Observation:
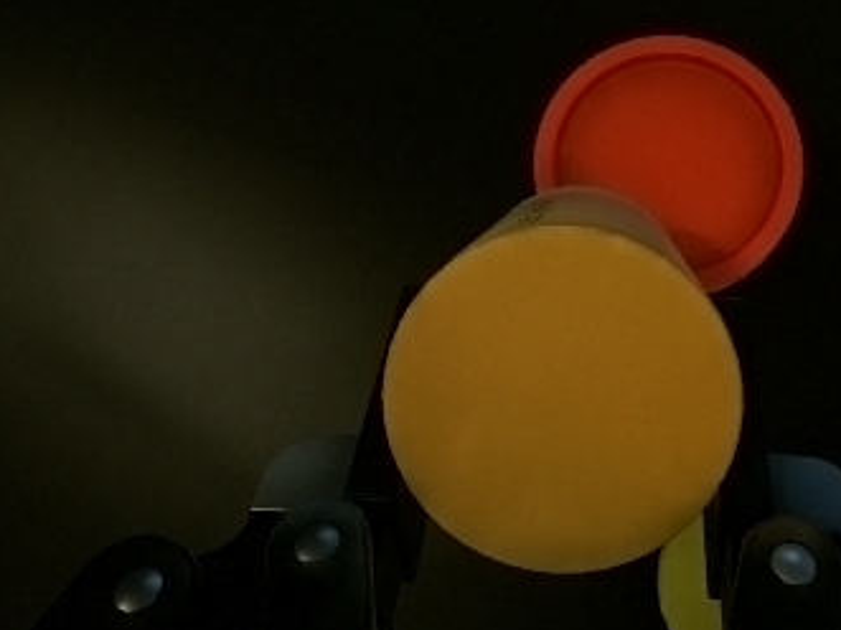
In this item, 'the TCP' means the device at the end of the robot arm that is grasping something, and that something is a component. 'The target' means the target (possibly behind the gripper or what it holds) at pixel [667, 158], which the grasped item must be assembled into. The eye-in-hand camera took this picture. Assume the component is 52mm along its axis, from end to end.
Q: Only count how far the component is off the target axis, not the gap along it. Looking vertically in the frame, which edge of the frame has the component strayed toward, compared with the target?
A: The bottom edge
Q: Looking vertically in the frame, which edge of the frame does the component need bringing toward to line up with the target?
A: The top edge
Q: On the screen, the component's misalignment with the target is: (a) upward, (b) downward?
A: (b) downward
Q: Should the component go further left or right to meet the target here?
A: right
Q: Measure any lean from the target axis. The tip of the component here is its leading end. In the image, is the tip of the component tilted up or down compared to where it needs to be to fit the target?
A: up
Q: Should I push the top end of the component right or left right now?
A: Left
